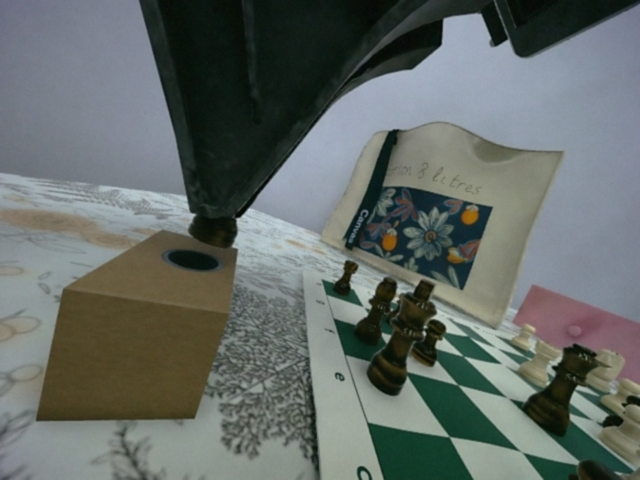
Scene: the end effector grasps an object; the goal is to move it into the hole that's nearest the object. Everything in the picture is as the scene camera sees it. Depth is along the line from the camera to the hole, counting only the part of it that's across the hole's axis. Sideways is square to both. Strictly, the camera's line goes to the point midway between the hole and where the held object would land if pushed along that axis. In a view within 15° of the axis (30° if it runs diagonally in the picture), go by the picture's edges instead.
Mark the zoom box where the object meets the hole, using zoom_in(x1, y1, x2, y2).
zoom_in(140, 190, 250, 300)
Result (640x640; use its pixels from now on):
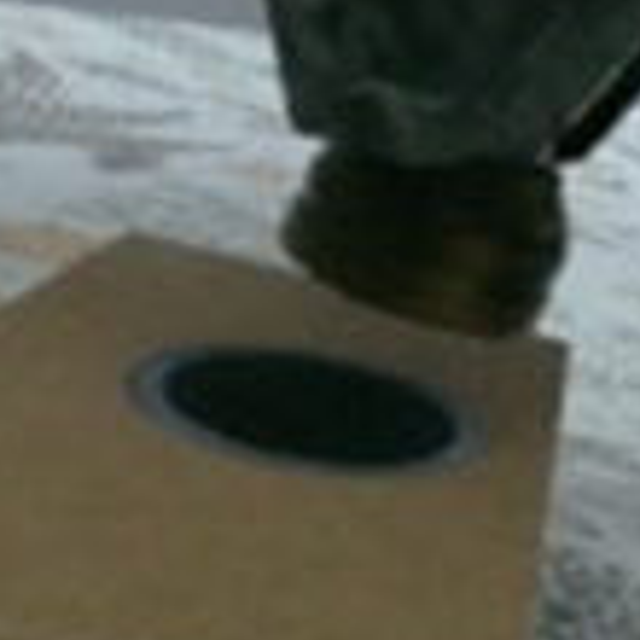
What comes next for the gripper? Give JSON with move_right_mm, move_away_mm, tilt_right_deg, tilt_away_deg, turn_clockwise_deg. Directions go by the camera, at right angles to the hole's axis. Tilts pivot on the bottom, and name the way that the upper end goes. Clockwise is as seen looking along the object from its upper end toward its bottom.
{"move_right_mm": -3.2, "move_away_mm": 2.7, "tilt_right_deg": -7, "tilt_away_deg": 1, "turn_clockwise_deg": 0}
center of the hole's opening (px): (317,406)
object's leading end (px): (411,282)
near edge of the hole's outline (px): (299,458)
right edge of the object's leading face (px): (536,327)
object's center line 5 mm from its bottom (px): (442,213)
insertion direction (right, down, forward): [-0.35, 0.93, 0.14]
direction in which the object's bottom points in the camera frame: [-0.46, 0.88, 0.10]
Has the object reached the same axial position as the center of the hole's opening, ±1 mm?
no
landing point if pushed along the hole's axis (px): (366,431)
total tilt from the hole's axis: 7 degrees
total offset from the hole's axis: 0.0041 m
